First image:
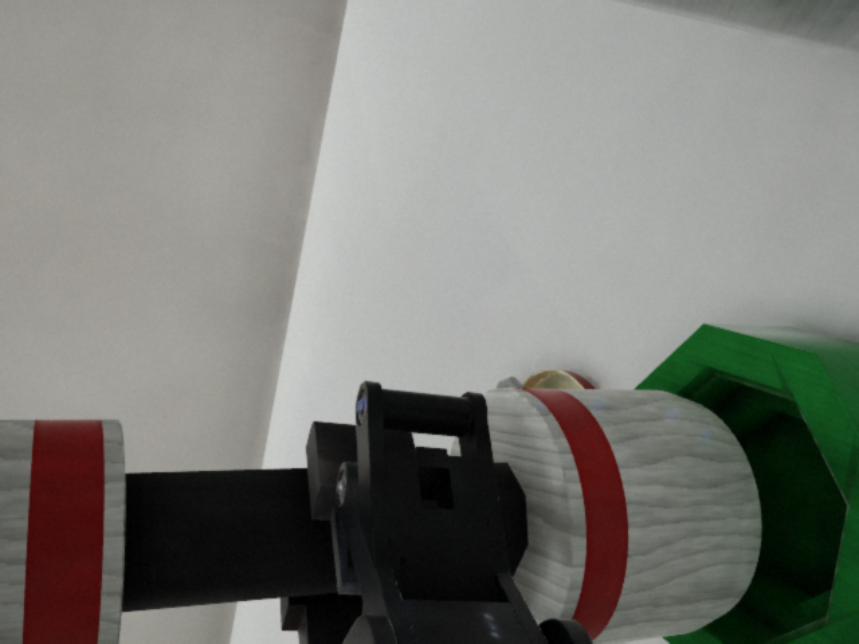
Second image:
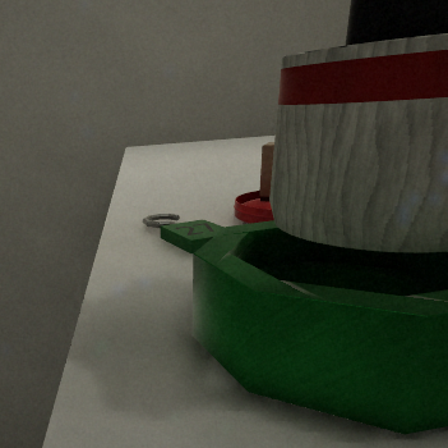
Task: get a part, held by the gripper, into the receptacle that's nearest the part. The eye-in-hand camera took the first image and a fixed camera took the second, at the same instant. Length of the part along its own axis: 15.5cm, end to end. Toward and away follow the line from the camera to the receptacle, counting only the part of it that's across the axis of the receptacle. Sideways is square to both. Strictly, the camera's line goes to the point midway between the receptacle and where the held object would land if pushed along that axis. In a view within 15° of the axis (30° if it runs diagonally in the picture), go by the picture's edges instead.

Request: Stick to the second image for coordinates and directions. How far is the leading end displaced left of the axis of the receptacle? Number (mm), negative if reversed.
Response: -4.0

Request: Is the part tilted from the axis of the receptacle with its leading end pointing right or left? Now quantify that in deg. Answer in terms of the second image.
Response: Left, 1 deg

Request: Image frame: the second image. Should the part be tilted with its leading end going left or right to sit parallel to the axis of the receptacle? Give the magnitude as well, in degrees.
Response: Right, 1 deg

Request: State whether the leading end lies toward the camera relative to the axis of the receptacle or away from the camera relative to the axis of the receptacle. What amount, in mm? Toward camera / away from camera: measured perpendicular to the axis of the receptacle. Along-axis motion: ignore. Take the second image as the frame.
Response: Away, 7.5 mm

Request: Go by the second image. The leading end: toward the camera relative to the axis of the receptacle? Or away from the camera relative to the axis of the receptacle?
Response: Away
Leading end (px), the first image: (679, 507)
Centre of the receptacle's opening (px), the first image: (726, 507)
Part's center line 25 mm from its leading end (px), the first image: (586, 512)
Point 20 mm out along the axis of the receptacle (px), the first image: (652, 513)
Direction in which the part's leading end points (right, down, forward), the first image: [0.91, 0.04, 0.41]
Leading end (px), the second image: (372, 225)
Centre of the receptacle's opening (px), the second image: (350, 251)
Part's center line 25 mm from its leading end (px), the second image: (387, 133)
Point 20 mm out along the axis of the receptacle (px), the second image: (360, 178)
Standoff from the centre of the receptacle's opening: 5.5 mm
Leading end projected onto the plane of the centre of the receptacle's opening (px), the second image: (369, 244)
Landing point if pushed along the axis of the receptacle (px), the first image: (698, 505)
